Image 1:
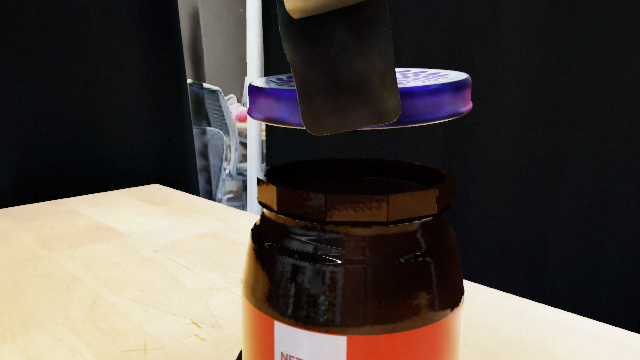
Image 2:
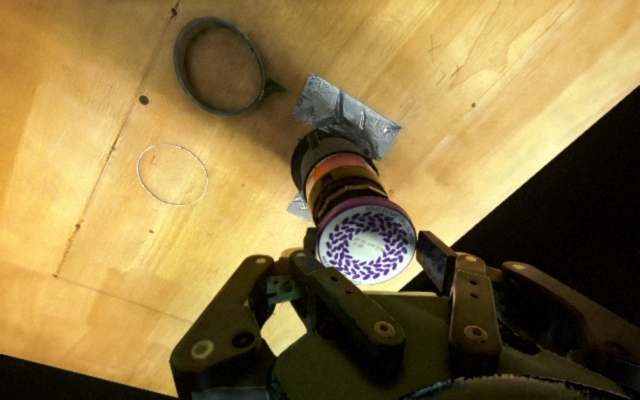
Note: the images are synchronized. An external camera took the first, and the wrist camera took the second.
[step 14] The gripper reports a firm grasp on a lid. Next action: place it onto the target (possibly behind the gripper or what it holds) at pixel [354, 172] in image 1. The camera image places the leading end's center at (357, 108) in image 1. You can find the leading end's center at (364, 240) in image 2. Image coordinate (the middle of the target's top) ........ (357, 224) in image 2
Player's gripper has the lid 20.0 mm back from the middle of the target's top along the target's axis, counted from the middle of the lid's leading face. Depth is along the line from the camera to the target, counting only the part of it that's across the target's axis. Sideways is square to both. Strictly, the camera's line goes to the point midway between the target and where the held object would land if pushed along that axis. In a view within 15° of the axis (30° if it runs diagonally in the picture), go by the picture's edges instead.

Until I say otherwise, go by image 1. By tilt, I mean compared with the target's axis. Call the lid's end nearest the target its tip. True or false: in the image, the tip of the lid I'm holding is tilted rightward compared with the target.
True
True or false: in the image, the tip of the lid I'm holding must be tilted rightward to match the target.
False
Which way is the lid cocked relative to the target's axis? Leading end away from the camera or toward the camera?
Away
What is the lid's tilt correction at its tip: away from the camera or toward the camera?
The tip needs 6° toward the camera.
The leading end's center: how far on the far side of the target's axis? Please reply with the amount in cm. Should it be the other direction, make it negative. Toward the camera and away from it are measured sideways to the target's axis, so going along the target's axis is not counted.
0.03
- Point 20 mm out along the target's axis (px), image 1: (355, 107)
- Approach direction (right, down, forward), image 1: [0.00, 0.98, 0.21]
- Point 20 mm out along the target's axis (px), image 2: (364, 239)
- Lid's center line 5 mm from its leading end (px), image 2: (365, 244)
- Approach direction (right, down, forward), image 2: [-0.09, -0.44, 0.89]
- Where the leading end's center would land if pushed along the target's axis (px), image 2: (357, 224)
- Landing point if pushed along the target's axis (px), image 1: (356, 172)
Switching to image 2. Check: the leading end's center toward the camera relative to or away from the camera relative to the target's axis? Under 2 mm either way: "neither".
neither
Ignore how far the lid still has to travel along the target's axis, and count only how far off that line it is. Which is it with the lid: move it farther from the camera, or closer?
Move it closer to the camera, 0.6 mm.
